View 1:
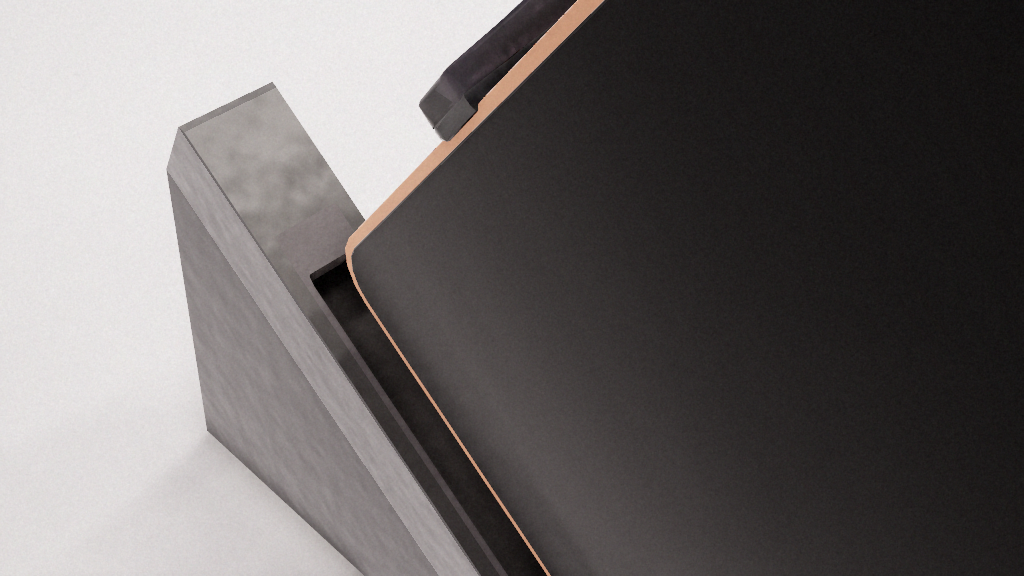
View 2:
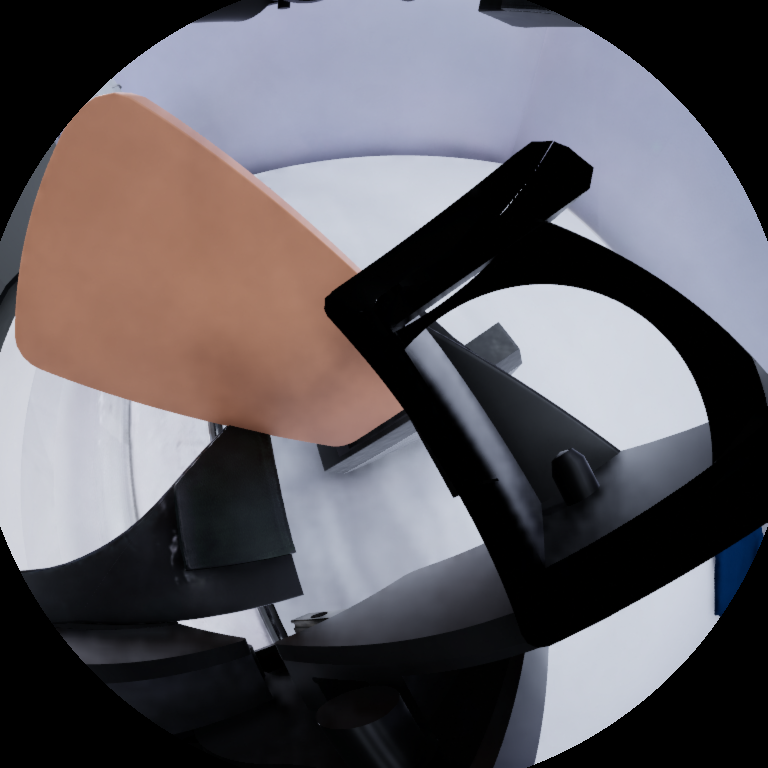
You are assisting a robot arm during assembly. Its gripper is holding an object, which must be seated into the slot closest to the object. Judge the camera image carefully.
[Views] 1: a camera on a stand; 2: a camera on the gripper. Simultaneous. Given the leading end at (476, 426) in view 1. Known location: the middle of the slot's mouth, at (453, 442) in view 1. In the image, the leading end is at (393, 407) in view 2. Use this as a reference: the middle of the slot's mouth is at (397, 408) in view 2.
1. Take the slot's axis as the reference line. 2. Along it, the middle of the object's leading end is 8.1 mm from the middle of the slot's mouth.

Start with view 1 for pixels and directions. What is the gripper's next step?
Shift the object 1.3 mm down in the image and 1.7 mm closer to the camera. Then slide it straight in.
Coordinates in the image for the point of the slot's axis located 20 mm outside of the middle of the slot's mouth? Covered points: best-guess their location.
(496, 427)
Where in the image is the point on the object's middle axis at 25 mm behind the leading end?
(538, 405)
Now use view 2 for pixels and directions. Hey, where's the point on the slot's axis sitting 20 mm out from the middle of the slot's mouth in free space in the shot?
(379, 399)
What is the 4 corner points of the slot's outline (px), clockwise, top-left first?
(343, 433), (451, 362), (461, 377), (349, 449)
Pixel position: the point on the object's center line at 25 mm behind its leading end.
(366, 396)
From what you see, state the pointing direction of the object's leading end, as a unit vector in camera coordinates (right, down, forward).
[0.51, 0.27, 0.81]
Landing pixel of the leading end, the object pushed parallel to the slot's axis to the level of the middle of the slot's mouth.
(400, 410)
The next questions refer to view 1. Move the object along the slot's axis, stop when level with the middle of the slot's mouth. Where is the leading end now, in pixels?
(459, 432)
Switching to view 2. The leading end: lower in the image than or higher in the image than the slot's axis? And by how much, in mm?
0.5 mm lower
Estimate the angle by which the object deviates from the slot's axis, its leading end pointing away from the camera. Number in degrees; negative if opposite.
0
